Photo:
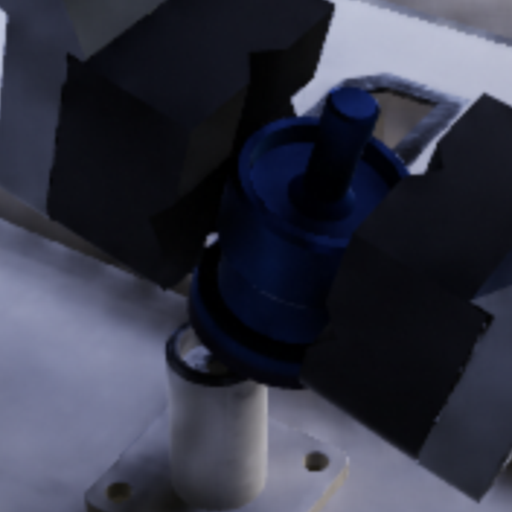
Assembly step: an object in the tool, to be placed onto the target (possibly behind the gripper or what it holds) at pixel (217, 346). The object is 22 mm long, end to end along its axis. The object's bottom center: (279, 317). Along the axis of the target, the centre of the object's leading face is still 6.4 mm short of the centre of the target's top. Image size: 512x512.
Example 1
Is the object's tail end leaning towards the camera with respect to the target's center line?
yes

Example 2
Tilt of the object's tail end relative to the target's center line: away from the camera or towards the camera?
towards

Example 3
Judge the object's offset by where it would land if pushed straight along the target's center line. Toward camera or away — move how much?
4 mm away from the camera.

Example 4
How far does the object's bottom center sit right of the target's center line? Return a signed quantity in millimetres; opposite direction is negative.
5

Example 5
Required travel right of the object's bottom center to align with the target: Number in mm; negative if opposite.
-5

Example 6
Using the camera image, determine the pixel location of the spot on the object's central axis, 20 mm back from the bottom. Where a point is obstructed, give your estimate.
(347, 123)

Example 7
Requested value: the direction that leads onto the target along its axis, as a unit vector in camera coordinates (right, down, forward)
[0.01, 0.75, 0.66]

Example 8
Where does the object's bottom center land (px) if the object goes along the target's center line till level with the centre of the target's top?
(277, 379)
